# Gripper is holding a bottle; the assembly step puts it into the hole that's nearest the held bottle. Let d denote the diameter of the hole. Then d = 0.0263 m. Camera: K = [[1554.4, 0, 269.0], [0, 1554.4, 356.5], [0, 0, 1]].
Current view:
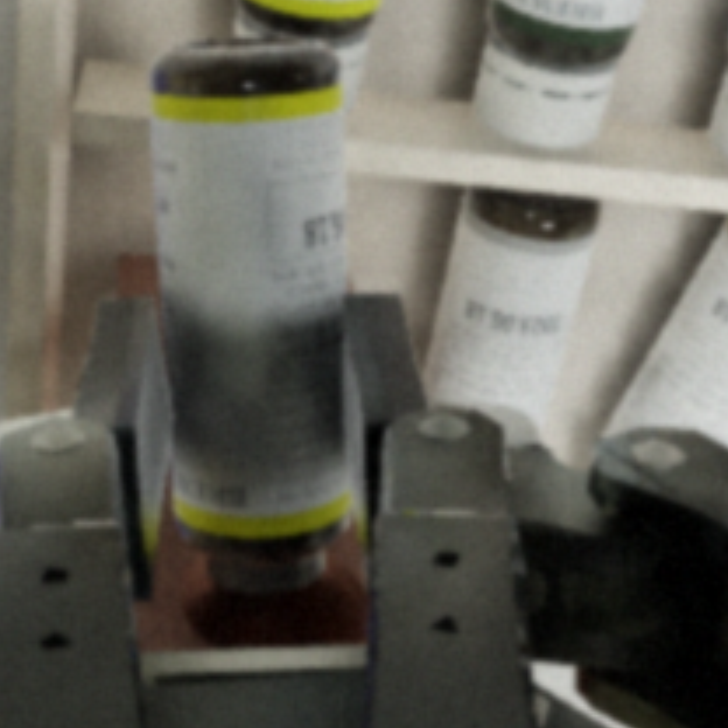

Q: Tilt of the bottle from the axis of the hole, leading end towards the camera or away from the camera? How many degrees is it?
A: Towards, 15°
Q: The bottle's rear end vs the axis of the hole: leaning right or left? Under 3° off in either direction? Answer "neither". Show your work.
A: Leading end at (265, 566)
50 mm back along its center line: (250, 200)
If it were straight, that would be at (324, 245)
The difference has a component of 84.6 px left
At about 8.29 px/mm, that's 84.6 / 8.29 = 10.2 mm
Its rear end leans asin(10.2 / 50) = 12° that way, so its leading end points right
So: Left
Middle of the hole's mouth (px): (276, 600)
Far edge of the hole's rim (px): (287, 539)
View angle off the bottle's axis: 65°
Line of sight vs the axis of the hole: 48°
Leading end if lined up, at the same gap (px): (282, 567)
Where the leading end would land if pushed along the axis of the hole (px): (259, 600)
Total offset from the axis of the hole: 2.3 mm
